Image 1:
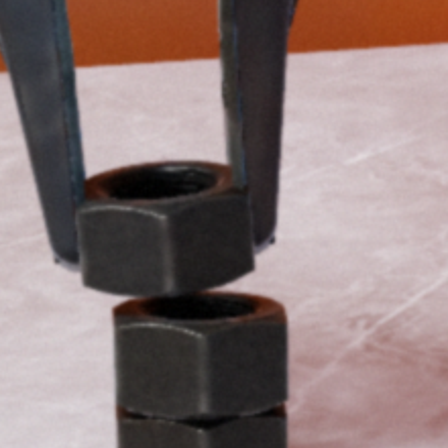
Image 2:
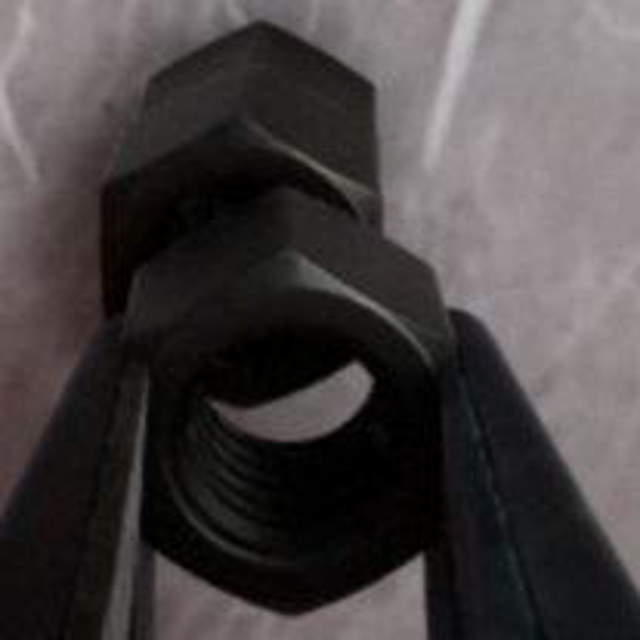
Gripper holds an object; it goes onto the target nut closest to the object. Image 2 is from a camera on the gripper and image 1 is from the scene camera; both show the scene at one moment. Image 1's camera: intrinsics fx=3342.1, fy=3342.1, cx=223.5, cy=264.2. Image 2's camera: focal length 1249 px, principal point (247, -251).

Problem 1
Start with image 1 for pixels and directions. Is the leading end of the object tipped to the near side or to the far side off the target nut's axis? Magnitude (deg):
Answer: Far side, 6°
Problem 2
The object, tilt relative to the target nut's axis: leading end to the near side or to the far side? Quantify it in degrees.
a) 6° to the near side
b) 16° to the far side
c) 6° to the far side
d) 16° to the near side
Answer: c
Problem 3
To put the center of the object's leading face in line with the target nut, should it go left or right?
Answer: Right
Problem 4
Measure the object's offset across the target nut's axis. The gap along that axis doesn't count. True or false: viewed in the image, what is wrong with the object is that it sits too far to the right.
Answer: False
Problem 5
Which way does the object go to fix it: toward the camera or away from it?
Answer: Toward the camera, 3 mm.
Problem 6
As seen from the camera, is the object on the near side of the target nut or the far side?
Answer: far
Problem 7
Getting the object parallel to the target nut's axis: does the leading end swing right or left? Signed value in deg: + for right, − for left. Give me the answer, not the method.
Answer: -4
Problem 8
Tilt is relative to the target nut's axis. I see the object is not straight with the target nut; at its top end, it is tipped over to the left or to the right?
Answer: It is tipped to the left.
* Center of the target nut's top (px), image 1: (198, 307)
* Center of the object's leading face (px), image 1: (167, 272)
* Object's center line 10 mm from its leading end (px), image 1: (161, 202)
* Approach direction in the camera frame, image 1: [0.01, 0.98, 0.19]
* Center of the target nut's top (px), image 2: (239, 273)
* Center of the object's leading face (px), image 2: (286, 345)
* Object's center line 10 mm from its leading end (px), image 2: (288, 420)
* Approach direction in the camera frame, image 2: [0.09, -0.15, 0.98]
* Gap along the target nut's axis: 4 mm
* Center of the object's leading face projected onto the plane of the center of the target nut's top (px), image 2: (288, 314)
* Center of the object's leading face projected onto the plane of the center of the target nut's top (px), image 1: (168, 302)
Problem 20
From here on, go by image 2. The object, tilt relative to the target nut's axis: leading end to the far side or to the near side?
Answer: Far side
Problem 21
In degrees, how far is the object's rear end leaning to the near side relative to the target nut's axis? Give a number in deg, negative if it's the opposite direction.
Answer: 6
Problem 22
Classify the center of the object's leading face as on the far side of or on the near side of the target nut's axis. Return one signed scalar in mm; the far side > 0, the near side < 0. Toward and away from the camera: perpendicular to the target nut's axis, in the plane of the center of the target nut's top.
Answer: 3
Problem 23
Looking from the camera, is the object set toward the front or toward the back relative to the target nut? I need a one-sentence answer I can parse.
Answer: It is set toward the back.
